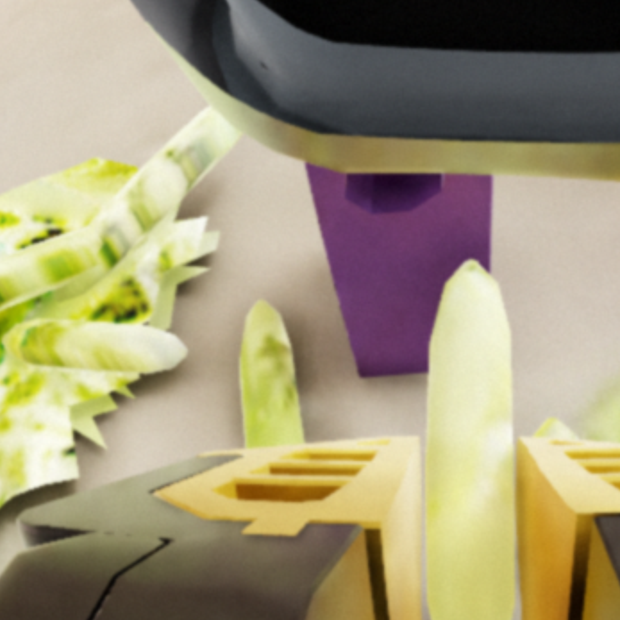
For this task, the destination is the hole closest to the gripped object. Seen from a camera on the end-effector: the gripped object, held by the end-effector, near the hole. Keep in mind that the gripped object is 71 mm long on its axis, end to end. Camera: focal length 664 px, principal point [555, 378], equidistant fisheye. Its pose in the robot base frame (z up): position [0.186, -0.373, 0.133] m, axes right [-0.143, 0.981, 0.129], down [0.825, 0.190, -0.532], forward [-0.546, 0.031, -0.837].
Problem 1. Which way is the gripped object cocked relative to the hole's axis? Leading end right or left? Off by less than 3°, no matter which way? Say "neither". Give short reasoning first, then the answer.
Leading end at [470, 262]
50 mm back along its center line: [469, 557]
If it were straight, that would be at [503, 540]
The difference has a component of 32.2 px left
At about 6.91 px/mm, that's 32.2 / 6.91 = 4.7 mm
Its rear end leans asin(4.7 / 50) = 5° that way, so its leading end points right
Answer: right
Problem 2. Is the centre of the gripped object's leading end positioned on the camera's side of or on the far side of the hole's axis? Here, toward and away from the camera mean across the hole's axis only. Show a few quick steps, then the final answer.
Leading end at [470, 262], hole at [394, 180]
Gap along the axis ≈ 7.1 mm
Pushed straight in, it lands at [468, 233]
Its miss has a component of 57.2 px away from the camera
Scale that way ≈ 4.18 px/mm
Offset = 57.2 / 4.18 = 13.7 mm
Answer: far side
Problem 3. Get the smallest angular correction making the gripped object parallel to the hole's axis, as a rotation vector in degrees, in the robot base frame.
[4, -14, 5]
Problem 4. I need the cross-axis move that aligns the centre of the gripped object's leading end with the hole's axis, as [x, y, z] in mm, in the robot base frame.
[3.7, -12.1, 13.3]
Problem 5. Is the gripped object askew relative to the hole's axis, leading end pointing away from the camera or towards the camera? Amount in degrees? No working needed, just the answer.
14° towards
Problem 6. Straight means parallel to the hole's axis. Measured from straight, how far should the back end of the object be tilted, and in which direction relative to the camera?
14°, toward the camera
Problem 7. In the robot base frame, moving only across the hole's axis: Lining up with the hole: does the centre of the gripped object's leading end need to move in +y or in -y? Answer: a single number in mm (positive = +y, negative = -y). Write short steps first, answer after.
Move right ≈ -12.3 mm, along [-0.29, 0.96, 0.03]
Move away from the camera ≈ -13.7 mm, along [-0.01, 0.03, -1.00]
y: -12.3 × 0.96 + -13.7 × 0.03 = -12.2 mm
Answer: -12.2
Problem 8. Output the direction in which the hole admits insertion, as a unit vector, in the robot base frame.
[-0.96, -0.29, 0.00]
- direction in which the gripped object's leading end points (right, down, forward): [-0.03, -0.95, 0.30]
